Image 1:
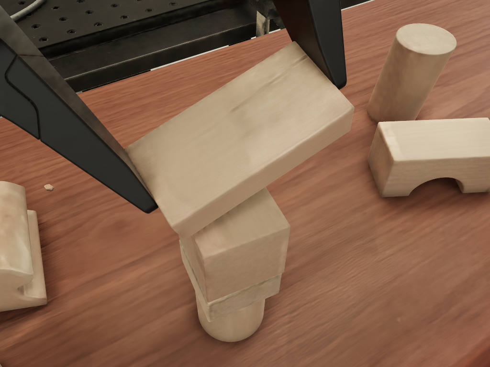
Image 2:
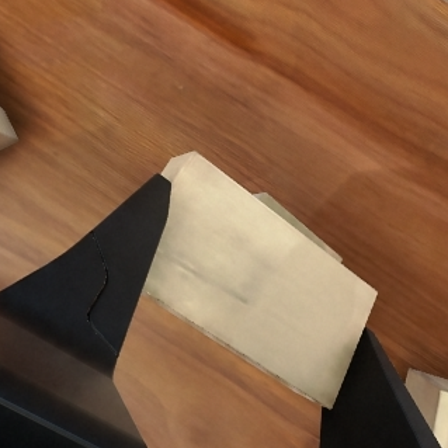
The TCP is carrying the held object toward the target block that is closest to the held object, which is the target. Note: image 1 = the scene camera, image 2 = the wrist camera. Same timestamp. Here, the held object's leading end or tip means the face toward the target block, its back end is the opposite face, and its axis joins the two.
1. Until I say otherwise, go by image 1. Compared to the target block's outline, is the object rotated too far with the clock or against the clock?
against
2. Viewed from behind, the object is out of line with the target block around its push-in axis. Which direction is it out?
Counterclockwise
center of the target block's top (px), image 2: [271, 266]
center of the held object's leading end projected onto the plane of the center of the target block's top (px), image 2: [230, 270]
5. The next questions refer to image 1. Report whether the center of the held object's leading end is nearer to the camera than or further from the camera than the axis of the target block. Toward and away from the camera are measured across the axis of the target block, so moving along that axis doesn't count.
further
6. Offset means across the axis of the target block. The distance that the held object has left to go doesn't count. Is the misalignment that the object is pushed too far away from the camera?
Yes
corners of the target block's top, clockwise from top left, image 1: [169, 189], [251, 162], [293, 224], [203, 259]
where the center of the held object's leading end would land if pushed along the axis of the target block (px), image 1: [242, 182]
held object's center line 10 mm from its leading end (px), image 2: [255, 282]
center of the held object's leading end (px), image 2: [235, 277]
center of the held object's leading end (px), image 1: [243, 149]
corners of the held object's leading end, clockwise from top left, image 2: [171, 157], [342, 286], [296, 393], [97, 266]
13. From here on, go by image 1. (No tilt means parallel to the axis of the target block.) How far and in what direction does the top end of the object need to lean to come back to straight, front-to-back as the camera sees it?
21° away from the camera
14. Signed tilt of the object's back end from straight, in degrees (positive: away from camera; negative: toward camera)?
-21°
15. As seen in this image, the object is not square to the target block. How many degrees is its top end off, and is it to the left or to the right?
9 degrees, to the left
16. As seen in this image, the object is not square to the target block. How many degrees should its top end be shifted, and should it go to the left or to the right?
9 degrees, to the right
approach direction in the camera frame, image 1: [-0.01, 0.66, 0.75]
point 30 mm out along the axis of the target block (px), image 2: [292, 282]
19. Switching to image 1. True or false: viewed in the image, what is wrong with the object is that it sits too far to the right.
True
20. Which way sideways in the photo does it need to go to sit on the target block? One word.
left
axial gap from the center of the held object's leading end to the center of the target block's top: 15 mm
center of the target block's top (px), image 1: [229, 206]
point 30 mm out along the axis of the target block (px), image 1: [228, 138]
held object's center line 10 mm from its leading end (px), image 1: [238, 135]
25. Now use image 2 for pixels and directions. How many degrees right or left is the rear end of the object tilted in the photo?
22° right.
